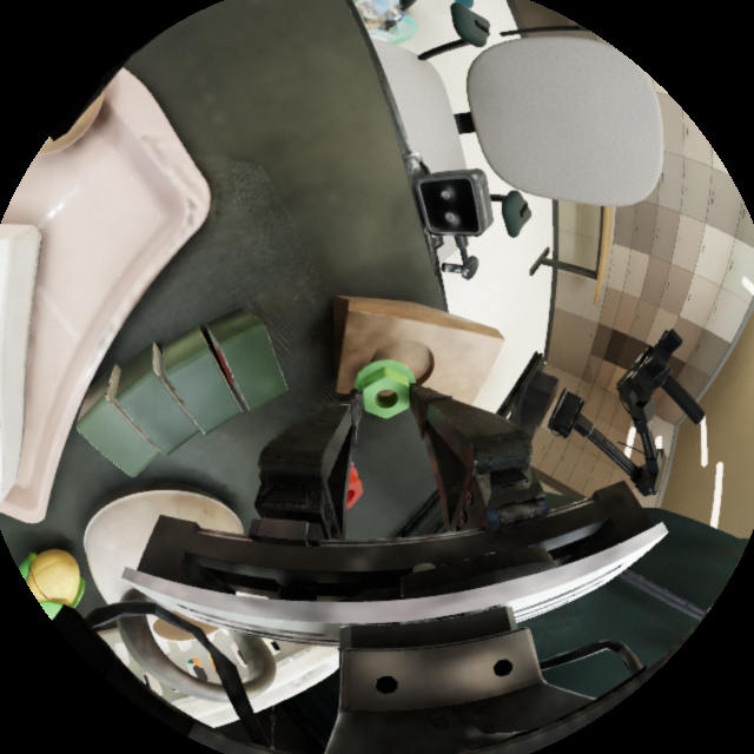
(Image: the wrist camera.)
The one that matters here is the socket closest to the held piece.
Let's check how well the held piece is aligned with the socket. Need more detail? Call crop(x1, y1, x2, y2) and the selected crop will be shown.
crop(260, 280, 450, 470)
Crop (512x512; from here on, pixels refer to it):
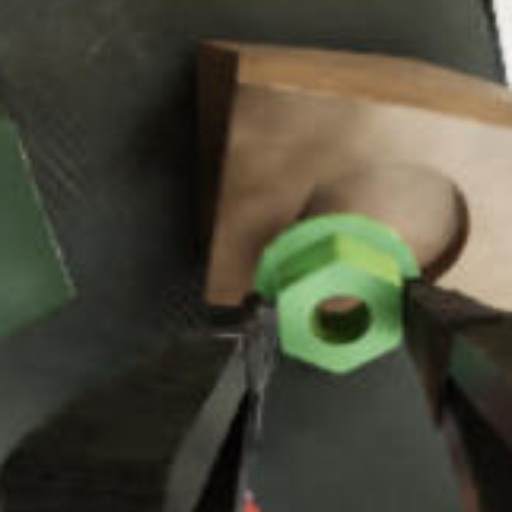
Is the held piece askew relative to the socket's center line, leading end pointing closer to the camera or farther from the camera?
farther
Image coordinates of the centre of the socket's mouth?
(383, 233)
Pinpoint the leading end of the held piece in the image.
(336, 283)
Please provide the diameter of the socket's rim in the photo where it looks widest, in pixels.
176 px
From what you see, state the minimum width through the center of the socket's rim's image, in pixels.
141 px
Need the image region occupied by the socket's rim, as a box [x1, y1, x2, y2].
[295, 156, 469, 299]
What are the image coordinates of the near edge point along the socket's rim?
(375, 157)
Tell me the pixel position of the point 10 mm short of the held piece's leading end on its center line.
(339, 311)
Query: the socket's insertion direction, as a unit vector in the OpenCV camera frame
[-0.03, -0.62, 0.79]
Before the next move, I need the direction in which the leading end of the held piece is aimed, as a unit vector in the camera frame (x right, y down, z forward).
[-0.04, -0.52, 0.85]
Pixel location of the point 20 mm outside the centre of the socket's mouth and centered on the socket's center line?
(393, 290)
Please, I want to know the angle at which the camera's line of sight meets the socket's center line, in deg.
36.7°
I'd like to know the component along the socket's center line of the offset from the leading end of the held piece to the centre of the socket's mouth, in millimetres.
16 mm
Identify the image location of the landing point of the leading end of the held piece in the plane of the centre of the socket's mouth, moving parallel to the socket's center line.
(332, 238)
